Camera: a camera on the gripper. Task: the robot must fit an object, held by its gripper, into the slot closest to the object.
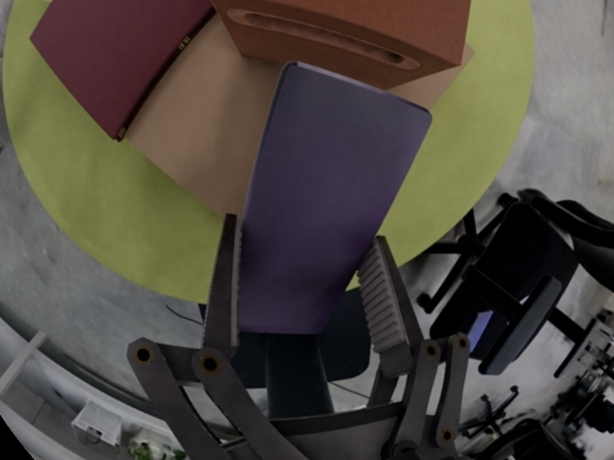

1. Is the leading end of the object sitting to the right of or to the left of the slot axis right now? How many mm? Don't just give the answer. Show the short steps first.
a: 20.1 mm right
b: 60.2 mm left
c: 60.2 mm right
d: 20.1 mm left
Leading end at x=367, y=84, slot at x=325, y=36
Gap along the axis ≈ 15.0 mm
Pushed straight in, it lands at x=377, y=48
Its miss has a component of 53.1 px right
Scale that way ≈ 2.64 px/mm
Offset = 53.1 / 2.64 = 20.1 mm
=> a

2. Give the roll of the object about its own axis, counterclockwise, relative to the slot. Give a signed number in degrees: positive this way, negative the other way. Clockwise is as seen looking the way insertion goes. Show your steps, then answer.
Across its leading end, its midline runs from x=289, y=58 to x=430, y=110
Matched to the slot, that would run from x=289, y=57 to x=435, y=112
So it's rolled about 8° clockwise
=> -8

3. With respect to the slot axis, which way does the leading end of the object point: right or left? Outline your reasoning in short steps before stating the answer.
Leading end at x=367, y=84
50 mm back along its center line: x=323, y=196
If it were straight, that would be at x=334, y=212
The difference has a component of 11.9 px left
At about 2.47 px/mm, that's 11.9 / 2.47 = 4.8 mm
Its tail end leans asin(4.8 / 50) = 6° that way, so its leading end points right
=> Right

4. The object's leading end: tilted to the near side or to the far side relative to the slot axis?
Near side
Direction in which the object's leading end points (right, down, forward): [0.34, -0.84, -0.42]
